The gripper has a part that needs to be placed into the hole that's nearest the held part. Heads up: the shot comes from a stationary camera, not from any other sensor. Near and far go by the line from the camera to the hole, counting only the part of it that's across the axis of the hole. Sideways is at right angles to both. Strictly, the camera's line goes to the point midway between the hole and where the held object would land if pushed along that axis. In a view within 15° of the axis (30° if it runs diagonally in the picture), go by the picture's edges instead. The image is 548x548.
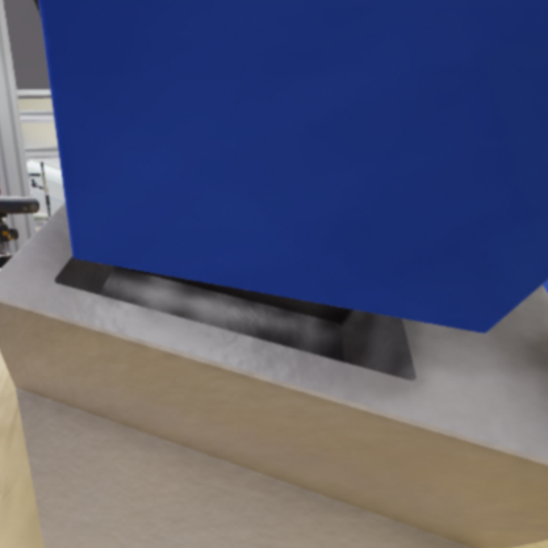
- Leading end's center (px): (261, 238)
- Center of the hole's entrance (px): (229, 269)
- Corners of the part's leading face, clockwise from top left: (121, 178), (422, 220), (489, 335), (70, 258)
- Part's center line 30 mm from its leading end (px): (330, 33)
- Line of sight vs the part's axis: 58.5°
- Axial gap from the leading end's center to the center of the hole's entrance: 10.0 mm
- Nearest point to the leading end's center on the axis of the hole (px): (242, 229)
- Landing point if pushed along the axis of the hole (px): (246, 278)
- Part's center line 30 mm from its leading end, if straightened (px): (334, 34)
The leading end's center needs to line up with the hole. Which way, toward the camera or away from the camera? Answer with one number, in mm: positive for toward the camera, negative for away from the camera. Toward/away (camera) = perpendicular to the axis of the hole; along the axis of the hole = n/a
-1.3
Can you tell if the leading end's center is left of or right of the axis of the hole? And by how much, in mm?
Right, 3.8 mm
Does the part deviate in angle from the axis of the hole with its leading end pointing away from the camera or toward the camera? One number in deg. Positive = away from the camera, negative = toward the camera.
-0.7
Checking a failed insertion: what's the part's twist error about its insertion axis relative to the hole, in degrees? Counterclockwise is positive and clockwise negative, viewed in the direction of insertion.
4.7°
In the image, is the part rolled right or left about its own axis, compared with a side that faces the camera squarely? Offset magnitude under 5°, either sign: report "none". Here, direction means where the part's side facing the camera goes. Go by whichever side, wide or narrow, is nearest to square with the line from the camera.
Right
